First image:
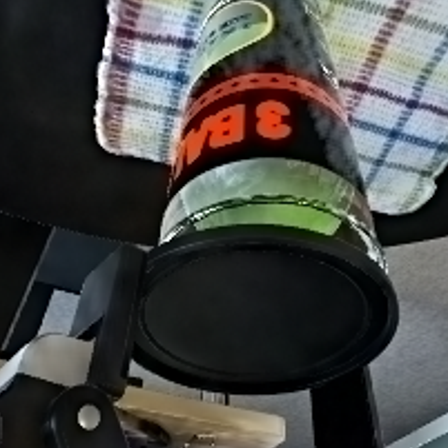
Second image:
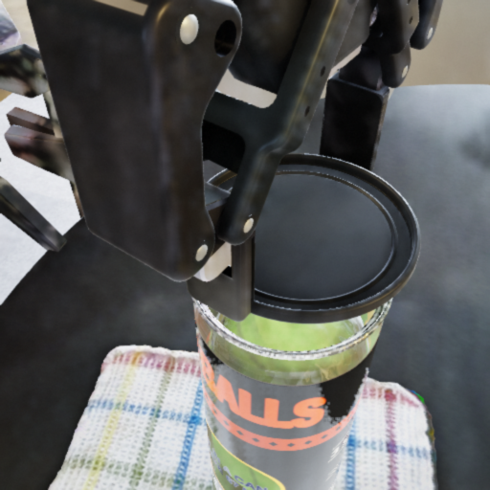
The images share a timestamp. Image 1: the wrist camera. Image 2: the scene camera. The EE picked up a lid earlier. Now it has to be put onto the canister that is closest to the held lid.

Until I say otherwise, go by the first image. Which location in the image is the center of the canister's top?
(268, 285)
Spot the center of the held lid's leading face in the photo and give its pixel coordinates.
(255, 317)
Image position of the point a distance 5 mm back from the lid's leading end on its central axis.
(255, 332)
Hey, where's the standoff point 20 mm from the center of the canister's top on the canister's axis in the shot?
(270, 341)
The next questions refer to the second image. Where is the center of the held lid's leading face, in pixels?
(299, 232)
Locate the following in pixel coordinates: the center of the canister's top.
(290, 269)
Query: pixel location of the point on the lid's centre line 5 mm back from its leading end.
(300, 222)
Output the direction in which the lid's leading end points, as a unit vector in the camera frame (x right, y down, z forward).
[0.00, 0.71, 0.71]
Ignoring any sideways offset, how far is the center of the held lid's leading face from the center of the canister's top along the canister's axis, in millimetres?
14 mm
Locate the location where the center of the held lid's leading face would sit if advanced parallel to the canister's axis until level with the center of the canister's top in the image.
(297, 259)
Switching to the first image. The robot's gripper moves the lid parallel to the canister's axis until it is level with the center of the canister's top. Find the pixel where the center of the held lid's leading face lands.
(255, 279)
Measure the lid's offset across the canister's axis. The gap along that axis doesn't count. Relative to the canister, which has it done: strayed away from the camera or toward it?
toward
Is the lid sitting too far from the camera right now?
No
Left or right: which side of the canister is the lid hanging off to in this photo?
left
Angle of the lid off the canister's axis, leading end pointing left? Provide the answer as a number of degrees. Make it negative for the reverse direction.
0
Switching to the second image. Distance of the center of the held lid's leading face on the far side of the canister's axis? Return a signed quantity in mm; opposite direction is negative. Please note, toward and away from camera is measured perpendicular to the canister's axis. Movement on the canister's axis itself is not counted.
5
